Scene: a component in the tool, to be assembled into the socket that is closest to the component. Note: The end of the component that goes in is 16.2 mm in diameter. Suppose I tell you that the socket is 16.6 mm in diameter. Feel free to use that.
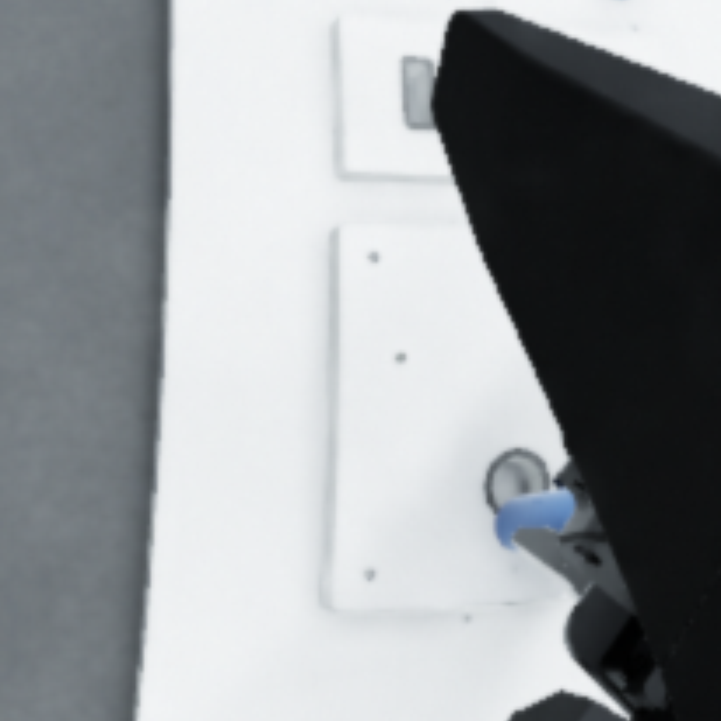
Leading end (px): (518, 524)
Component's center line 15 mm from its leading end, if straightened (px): (543, 520)
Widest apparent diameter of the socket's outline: 58 px
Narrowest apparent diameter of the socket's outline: 51 px
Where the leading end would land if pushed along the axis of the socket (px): (516, 525)
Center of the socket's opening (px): (518, 485)

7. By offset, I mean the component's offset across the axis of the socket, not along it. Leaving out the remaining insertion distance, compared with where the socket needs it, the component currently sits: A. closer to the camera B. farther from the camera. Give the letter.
A

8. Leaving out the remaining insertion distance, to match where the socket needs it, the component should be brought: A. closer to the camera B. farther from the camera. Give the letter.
B
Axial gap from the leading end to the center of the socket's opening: 1.6 mm
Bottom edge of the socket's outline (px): (521, 514)

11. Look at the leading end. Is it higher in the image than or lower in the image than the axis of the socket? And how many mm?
11.1 mm lower
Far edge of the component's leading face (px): (543, 519)
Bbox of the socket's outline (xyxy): [492, 456, 543, 514]
